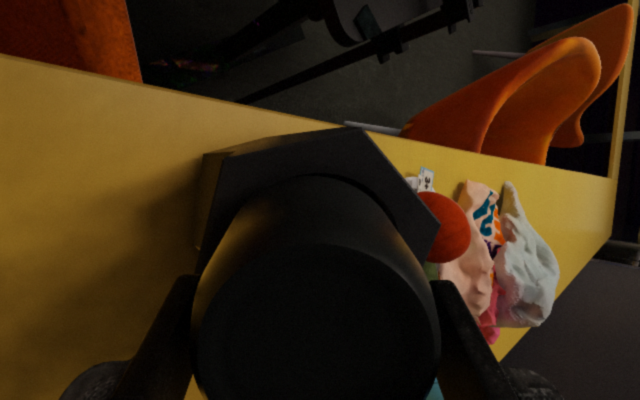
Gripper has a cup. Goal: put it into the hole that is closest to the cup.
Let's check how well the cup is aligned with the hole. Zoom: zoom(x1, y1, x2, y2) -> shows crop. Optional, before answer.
zoom(140, 40, 500, 400)
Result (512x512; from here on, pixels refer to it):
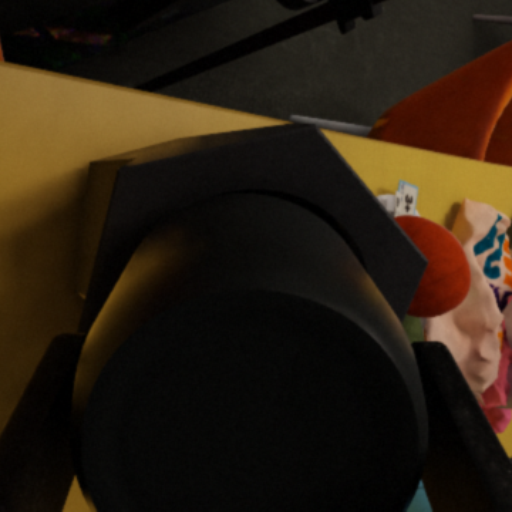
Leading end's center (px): (245,315)
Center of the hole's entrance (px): (254,304)
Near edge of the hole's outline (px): (231,188)
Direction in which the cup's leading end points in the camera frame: [-0.03, -0.11, 0.99]
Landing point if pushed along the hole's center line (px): (243,304)

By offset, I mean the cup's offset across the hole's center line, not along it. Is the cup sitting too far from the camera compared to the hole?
No

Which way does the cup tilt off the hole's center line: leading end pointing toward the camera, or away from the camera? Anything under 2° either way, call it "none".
Away

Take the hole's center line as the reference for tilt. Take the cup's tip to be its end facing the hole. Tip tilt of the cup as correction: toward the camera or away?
As correction, the tip should be tilted 9° toward the camera.
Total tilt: 10°
